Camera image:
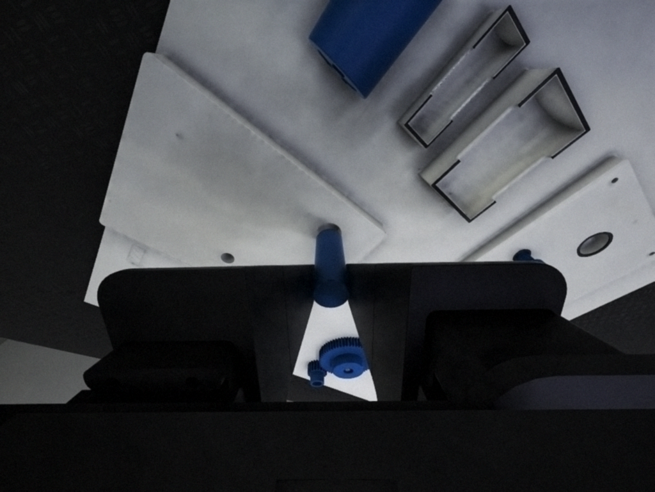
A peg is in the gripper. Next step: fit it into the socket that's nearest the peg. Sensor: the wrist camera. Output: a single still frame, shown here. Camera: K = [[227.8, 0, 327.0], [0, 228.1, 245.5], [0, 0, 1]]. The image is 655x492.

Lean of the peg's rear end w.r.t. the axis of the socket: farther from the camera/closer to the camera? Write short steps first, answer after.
Leading end at (329, 240)
30 mm back along its center line: (330, 269)
If it were straight, that would be at (330, 273)
The difference has a component of 4.1 px closer to the camera
At about 1.5 px/mm, that's 4.1 / 1.5 = 2.7 mm
Its rear end leans asin(2.7 / 30) = 5° that way, so its leading end points farther from the camera
=> Closer
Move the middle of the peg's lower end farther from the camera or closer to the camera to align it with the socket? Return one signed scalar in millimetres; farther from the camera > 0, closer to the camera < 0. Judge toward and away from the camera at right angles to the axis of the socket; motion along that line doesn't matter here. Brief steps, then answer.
Leading end at (329, 240), socket at (328, 234)
Gap along the axis ≈ 10.5 mm
Pushed straight in, it lands at (328, 231)
Its miss has a component of 3.0 px closer to the camera
Scale that way ≈ 1.3 px/mm
Offset = 3.0 / 1.3 = 2.3 mm
=> +2.3
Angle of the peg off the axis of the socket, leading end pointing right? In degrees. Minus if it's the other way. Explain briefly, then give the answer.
Leading end at (329, 240)
30 mm back along its center line: (330, 269)
If it were straight, that would be at (330, 273)
The difference has a component of 0.5 px left
At about 1.99 px/mm, that's 0.5 / 1.99 = 0.3 mm
Its rear end leans asin(0.3 / 30) = 1° that way, so its leading end points right
=> +1
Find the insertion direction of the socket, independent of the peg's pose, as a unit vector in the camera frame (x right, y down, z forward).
[-0.02, -0.58, 0.82]
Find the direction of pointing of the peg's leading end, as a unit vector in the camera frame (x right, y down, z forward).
[-0.01, -0.50, 0.87]
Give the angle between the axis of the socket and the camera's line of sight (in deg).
32
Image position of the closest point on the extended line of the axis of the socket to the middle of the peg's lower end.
(329, 243)
